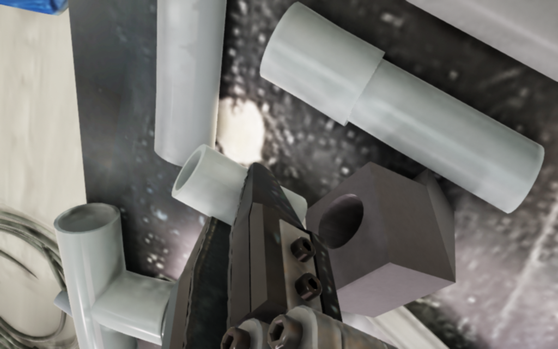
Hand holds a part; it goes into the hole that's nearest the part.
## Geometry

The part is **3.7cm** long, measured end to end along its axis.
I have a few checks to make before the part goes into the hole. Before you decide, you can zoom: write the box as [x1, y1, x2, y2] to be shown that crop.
[130, 19, 460, 349]
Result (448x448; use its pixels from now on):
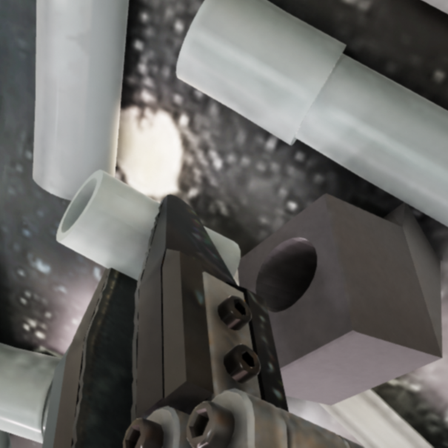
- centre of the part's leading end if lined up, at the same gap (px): (223, 253)
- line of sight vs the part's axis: 60°
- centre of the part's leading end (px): (211, 273)
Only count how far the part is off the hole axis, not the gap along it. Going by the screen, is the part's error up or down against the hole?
The error is down on the screen.
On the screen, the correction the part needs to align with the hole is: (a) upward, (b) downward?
(a) upward
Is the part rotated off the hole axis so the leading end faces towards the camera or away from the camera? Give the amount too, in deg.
towards, 1°
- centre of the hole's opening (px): (284, 274)
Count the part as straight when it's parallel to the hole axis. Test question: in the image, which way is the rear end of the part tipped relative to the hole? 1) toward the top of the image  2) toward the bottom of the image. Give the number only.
1
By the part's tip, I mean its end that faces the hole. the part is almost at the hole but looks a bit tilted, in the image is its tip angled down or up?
its tip is angled down.
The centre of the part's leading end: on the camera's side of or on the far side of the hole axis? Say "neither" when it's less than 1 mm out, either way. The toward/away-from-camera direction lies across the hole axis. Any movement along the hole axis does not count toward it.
far side
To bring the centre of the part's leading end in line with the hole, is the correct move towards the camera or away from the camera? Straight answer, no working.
towards
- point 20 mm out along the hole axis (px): (220, 252)
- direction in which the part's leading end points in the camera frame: [0.78, 0.45, 0.44]
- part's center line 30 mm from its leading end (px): (106, 218)
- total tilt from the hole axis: 9°
